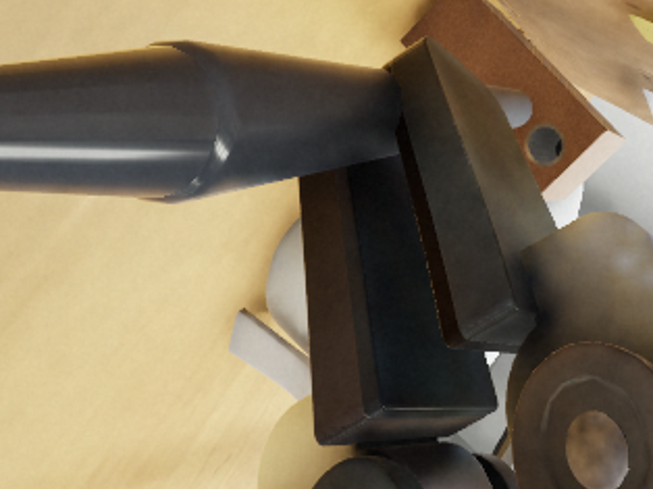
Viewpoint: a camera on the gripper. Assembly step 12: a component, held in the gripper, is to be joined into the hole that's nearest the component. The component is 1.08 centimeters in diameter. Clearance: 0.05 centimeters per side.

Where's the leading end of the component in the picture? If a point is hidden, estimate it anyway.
(514, 108)
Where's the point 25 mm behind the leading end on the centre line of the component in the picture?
(495, 108)
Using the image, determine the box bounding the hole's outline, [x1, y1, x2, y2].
[528, 127, 561, 162]
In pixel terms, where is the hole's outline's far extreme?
(528, 139)
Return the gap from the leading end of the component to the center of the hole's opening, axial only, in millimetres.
33
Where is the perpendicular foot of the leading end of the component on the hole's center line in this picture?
(512, 137)
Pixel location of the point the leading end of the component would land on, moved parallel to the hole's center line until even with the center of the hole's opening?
(546, 120)
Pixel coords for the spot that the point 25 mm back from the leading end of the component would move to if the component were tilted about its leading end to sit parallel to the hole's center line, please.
(480, 95)
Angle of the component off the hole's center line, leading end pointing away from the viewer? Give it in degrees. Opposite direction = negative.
11
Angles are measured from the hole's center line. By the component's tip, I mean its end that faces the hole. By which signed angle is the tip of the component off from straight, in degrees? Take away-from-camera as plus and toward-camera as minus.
+11°
